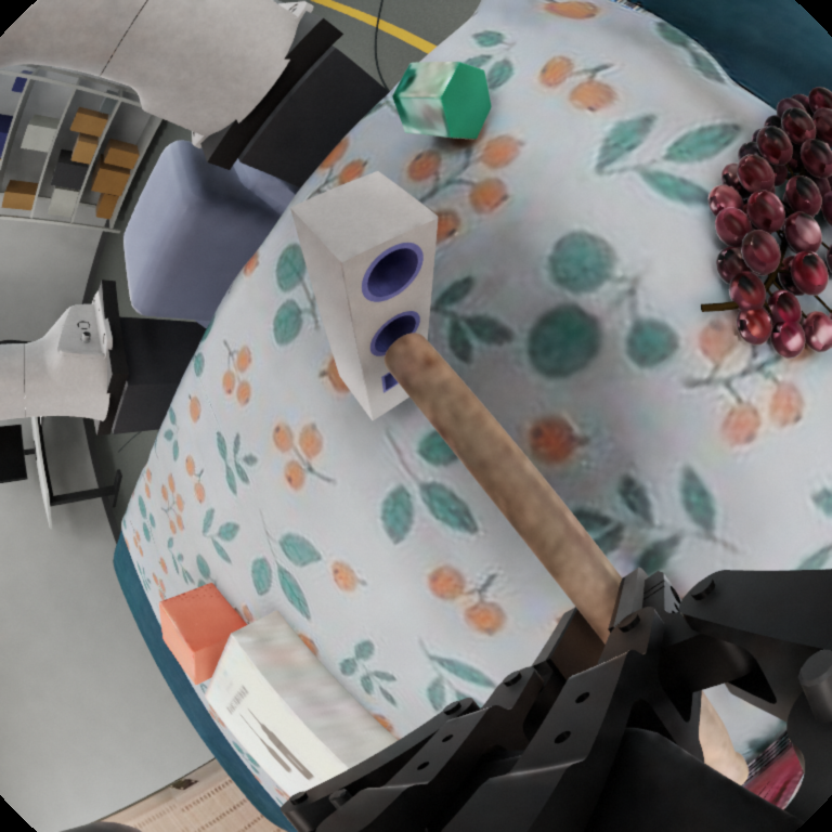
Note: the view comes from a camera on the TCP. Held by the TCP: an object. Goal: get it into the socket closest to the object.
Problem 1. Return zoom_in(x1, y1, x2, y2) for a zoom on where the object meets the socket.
zoom_in(340, 290, 540, 490)
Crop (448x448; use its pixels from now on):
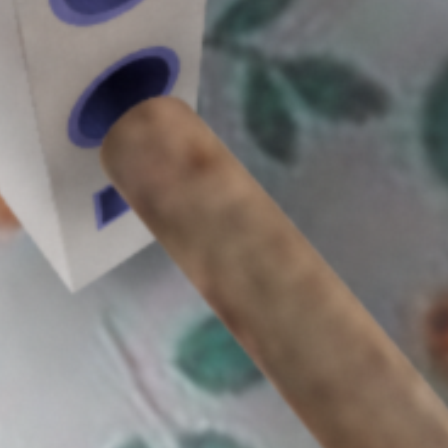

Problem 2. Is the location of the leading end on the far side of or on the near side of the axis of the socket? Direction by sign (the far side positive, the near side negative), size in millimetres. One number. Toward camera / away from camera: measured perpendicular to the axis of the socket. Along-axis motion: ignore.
-1.7

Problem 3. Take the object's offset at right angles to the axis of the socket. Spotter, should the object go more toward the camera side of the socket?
No

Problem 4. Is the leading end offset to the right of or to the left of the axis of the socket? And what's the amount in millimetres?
1.6 mm left

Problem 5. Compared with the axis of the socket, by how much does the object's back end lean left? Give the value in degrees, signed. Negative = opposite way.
0

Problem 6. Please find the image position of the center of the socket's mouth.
x=124, y=98

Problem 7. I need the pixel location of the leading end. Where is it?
x=131, y=121

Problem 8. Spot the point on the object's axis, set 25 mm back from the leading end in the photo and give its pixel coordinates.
x=229, y=237

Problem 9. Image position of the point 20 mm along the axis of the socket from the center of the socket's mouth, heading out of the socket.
x=199, y=186

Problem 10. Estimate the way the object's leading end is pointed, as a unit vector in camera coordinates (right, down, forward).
[-0.59, -0.75, 0.29]

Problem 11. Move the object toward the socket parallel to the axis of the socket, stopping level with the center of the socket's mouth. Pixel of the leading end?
x=113, y=101

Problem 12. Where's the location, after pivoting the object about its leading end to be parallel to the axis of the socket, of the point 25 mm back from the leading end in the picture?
x=229, y=237
